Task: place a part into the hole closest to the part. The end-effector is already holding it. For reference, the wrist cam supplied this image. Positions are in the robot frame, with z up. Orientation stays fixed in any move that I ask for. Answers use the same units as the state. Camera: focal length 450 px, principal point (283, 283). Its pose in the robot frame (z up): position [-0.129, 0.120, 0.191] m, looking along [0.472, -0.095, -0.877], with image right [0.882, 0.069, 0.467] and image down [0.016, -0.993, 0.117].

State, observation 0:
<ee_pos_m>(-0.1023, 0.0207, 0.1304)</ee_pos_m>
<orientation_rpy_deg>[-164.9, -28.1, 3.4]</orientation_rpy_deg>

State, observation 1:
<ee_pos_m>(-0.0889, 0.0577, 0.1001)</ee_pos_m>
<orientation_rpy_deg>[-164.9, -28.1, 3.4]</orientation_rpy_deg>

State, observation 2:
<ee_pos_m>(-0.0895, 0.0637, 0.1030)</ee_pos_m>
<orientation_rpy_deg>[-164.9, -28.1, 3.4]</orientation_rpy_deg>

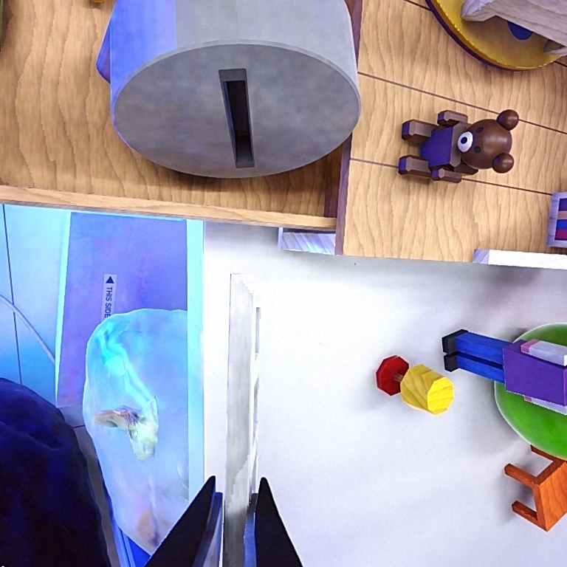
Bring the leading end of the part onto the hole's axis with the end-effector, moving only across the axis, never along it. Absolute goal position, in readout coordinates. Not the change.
(-0.0845, 0.0606, 0.0937)
